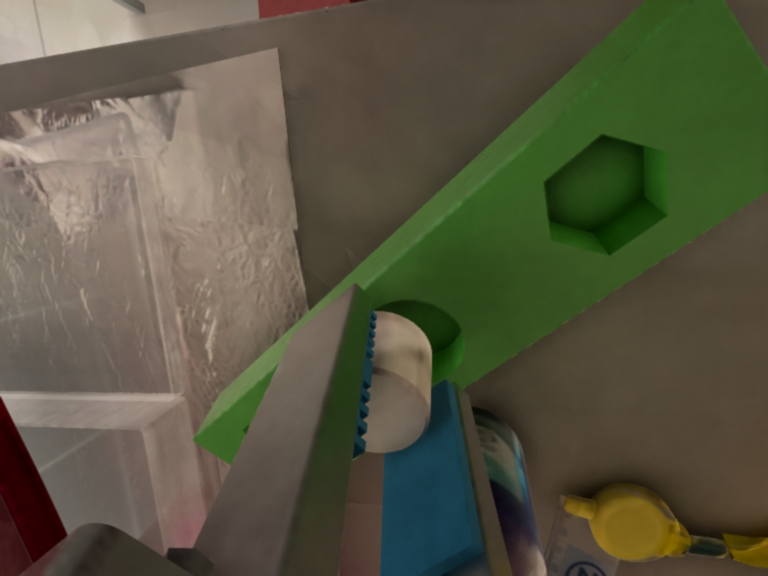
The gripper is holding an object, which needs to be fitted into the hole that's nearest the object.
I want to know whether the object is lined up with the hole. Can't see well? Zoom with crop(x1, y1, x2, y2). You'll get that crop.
crop(290, 220, 560, 490)
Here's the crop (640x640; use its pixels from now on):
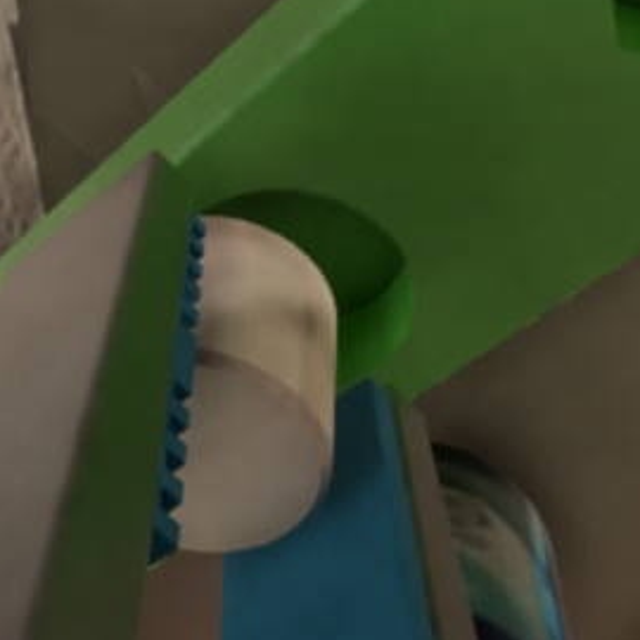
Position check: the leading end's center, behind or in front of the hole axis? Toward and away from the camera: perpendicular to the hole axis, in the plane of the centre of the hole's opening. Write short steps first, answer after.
Leading end at (220,314), hole at (288,295)
Gap along the axis ≈ 8.4 mm
Pushed straight in, it lands at (227,271)
Its miss has a component of 15.3 px toward the viewer
Scale that way ≈ 6.58 px/mm
Offset = 15.3 / 6.58 = 2.3 mm
Answer: In front
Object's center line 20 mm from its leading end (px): (196,439)
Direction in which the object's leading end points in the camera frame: [0.11, -0.50, 0.86]
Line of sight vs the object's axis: 39°
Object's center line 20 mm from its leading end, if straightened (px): (197,440)
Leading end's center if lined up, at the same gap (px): (284,339)
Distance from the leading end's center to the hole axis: 8.1 mm
